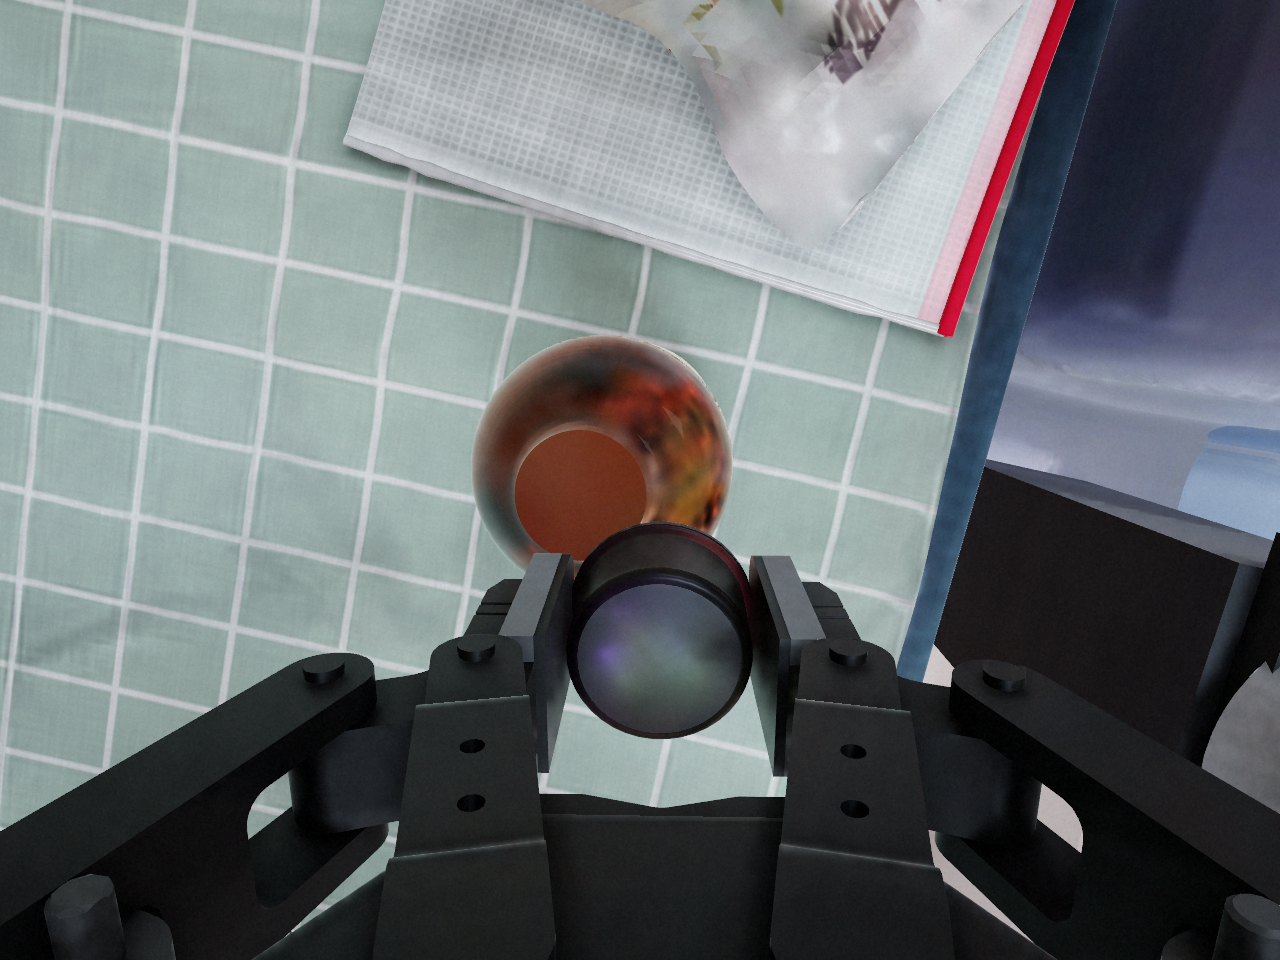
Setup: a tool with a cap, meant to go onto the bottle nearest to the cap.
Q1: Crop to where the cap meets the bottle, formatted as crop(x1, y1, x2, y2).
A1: crop(300, 400, 810, 910)
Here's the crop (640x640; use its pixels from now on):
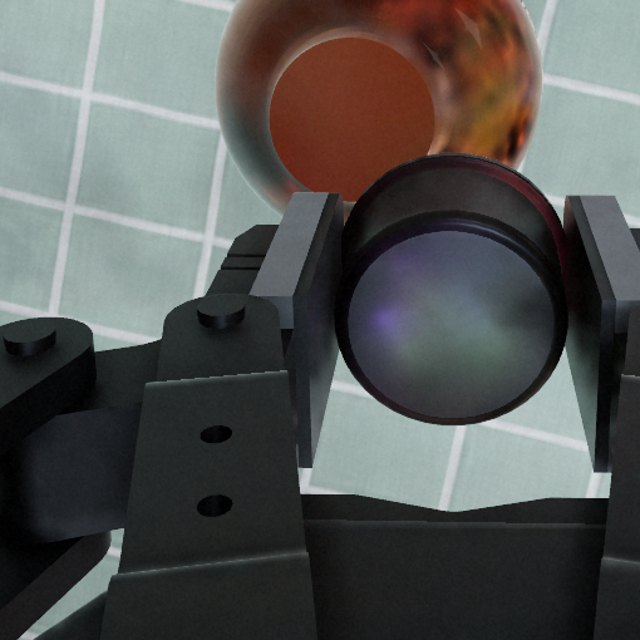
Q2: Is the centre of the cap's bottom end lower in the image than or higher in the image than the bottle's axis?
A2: lower
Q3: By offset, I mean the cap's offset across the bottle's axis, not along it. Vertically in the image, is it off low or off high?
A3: Low
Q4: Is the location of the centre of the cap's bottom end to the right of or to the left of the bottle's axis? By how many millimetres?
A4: 17 mm right
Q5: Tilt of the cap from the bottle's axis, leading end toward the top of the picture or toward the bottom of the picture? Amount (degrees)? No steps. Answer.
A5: 7° up
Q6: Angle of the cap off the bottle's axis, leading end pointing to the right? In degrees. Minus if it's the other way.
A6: -1
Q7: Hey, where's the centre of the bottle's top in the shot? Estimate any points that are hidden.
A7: (351,120)
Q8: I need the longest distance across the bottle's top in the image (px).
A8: 168
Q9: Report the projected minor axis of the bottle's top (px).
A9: 162
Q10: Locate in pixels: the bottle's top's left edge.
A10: (268,119)
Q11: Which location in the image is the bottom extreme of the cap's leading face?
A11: (453,364)
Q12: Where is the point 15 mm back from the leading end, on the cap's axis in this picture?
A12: (451,306)
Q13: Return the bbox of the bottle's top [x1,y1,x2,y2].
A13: [268, 37, 434, 202]
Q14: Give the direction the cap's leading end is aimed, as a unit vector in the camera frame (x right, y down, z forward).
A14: [0.04, -0.26, 0.96]
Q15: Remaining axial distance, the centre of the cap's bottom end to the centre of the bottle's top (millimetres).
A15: Unclear when looking along the axis: probably 9 to 27 mm. A side view would settle it.
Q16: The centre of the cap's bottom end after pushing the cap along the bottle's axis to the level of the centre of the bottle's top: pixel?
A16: (456,235)
